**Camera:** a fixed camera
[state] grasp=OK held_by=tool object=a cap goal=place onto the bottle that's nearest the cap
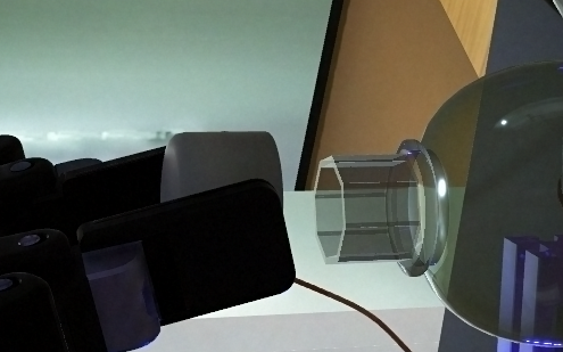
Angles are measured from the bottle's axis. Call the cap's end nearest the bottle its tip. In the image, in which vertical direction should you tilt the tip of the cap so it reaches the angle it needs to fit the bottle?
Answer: Up
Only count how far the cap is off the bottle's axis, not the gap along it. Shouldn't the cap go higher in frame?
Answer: No
